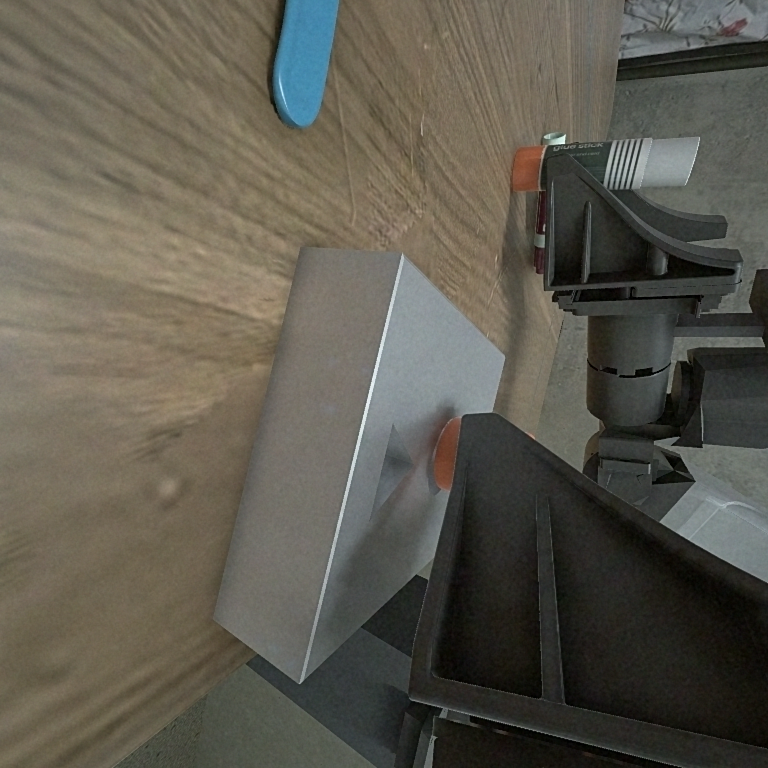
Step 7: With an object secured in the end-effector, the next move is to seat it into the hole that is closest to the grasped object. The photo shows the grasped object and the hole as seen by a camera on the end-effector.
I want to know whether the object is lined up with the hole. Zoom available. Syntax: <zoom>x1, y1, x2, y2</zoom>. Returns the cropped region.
<zoom>360, 370, 530, 540</zoom>
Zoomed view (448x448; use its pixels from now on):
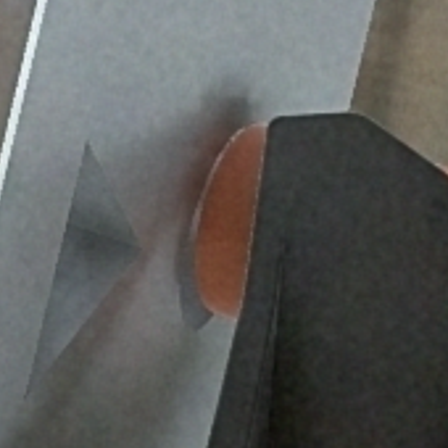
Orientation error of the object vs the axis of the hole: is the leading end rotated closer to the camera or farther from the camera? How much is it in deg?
8 degrees farther
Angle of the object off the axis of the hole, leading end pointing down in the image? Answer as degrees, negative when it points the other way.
1
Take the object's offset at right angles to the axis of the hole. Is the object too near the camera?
Yes
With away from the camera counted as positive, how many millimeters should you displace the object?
8.5 mm
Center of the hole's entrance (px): x=223, y=228
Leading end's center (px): x=241, y=217
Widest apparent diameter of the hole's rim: 211 px
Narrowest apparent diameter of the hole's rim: 57 px
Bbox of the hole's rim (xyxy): [180, 127, 260, 330]
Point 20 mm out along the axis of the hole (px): x=357, y=271
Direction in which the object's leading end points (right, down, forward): [-0.81, -0.17, 0.57]
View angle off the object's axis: 68 degrees
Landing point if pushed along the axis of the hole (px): x=211, y=208
